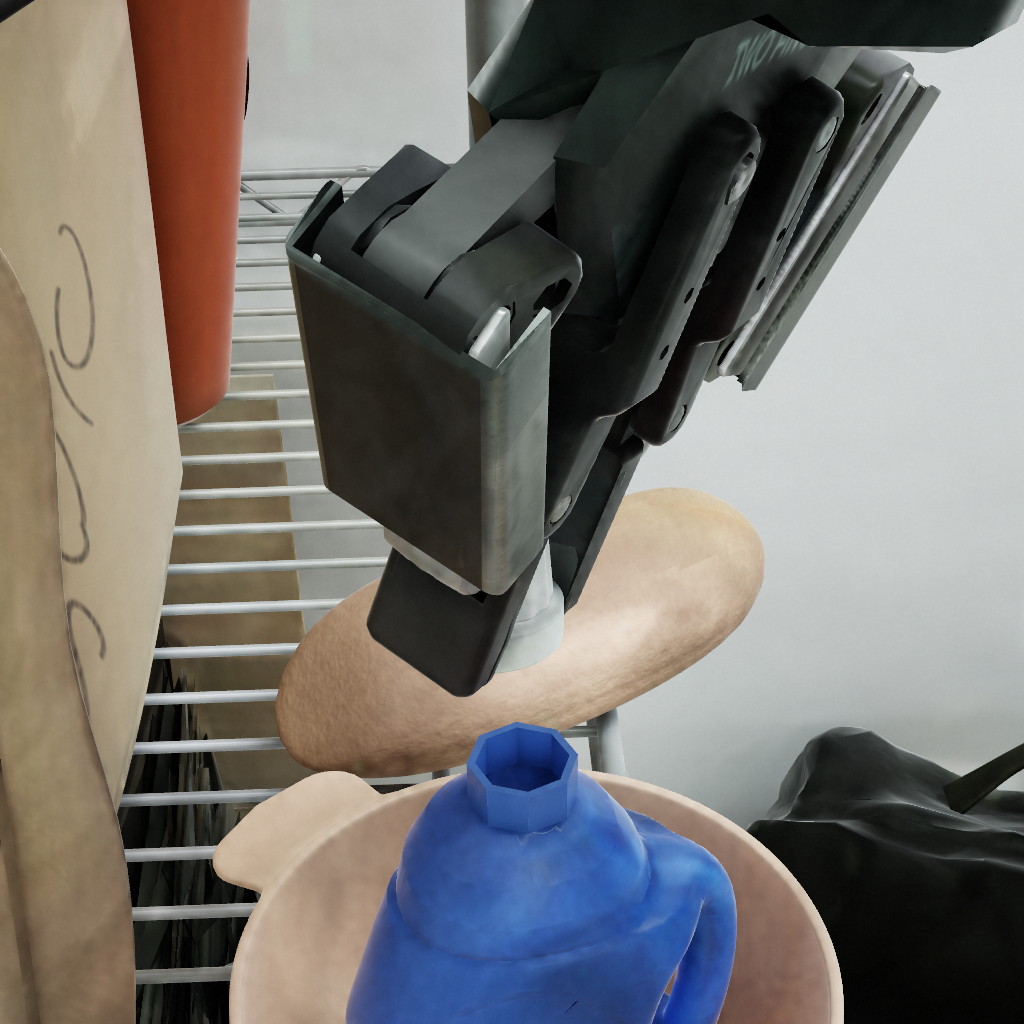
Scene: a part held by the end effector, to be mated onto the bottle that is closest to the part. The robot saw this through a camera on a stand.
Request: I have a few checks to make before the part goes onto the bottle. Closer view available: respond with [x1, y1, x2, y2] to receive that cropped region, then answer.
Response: [310, 570, 680, 940]
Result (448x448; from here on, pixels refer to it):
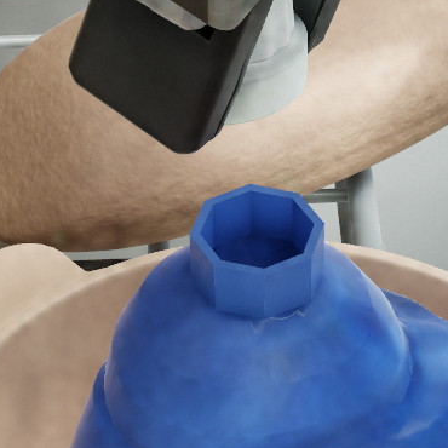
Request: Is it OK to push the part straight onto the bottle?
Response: No. Tilt the part's rear end 2 degrees to the right and 6 degrees toward the viewer, pivoting on its lower end. Move the part 5 mm to the right. Then slide it straight on.
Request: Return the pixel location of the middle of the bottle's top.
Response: (257, 228)
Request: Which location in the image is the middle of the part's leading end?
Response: (219, 78)
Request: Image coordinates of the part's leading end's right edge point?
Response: (308, 74)
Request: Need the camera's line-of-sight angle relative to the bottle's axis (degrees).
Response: 48 degrees
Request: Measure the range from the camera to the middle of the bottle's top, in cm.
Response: 33.7 cm
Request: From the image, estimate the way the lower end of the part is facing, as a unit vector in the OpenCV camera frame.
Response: [0.05, 0.88, 0.48]
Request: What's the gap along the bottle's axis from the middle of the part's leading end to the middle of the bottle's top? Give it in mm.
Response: 28 mm
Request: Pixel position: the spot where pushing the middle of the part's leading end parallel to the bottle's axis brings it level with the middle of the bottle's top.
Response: (222, 228)
